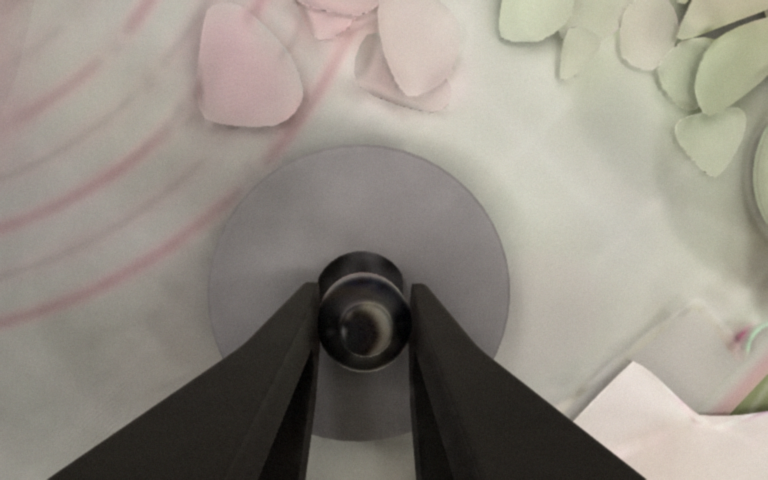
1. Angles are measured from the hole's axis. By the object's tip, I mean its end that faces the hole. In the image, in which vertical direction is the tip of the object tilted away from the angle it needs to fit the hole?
Down
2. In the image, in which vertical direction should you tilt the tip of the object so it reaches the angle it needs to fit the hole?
Up
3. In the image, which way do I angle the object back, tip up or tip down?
Tip up
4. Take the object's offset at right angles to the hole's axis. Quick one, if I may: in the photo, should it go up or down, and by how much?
Up, 4 mm
